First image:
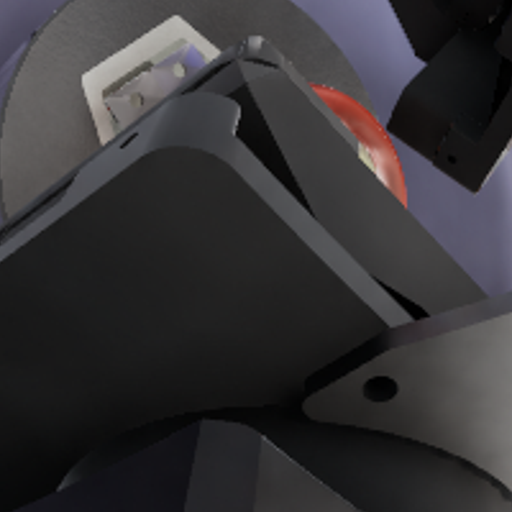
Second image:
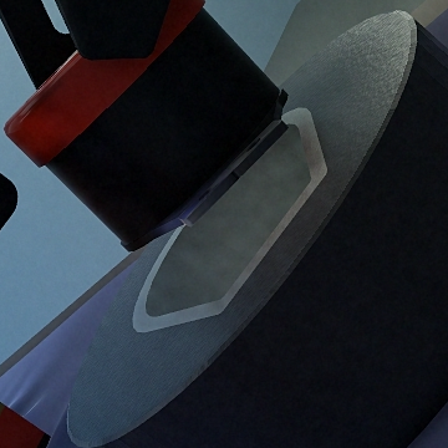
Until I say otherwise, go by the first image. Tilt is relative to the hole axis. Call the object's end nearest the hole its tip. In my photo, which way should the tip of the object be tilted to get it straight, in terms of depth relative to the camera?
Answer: Toward the camera
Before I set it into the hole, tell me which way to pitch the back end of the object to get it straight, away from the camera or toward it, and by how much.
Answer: Away from the camera by 6°
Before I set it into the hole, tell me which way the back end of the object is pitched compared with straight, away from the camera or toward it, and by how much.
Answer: Toward the camera by 6°
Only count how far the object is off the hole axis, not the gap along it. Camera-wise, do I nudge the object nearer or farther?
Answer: farther
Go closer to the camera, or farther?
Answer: Farther.
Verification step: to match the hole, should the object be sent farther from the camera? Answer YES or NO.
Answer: YES
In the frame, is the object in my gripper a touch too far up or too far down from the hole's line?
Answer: down
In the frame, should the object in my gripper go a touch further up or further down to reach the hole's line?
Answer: up
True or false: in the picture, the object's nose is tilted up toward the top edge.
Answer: True
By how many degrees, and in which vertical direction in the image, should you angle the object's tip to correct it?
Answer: 5° down
